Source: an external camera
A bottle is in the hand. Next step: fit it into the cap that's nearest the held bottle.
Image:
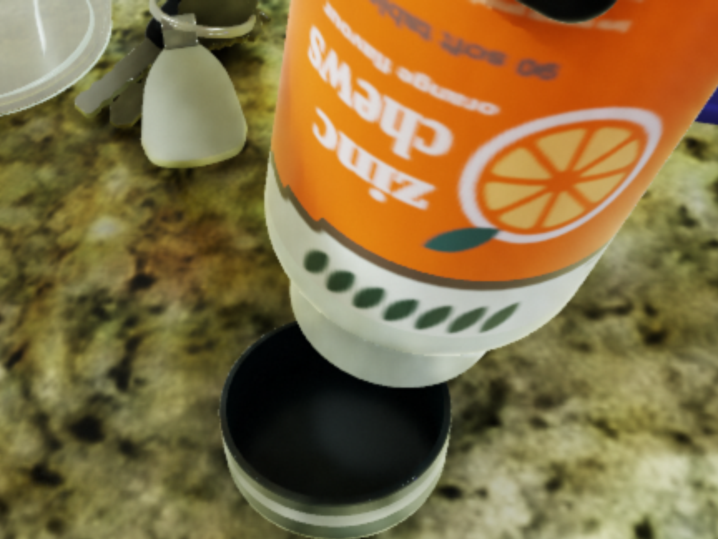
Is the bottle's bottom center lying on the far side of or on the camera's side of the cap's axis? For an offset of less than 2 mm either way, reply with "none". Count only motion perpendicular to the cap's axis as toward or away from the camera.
Far side
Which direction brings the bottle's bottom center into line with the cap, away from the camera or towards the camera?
Towards
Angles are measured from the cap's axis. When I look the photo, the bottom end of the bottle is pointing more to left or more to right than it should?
left
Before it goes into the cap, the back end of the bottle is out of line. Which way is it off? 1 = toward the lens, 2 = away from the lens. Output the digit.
1
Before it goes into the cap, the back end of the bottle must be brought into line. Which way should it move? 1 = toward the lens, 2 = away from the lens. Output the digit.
2
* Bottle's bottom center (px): [394, 295]
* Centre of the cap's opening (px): [333, 402]
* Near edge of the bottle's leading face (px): [391, 386]
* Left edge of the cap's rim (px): [225, 400]
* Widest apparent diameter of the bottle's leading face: 212 px
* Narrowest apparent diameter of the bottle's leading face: 171 px
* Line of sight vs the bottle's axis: 36°
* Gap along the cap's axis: 6.7 mm
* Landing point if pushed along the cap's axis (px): [393, 319]
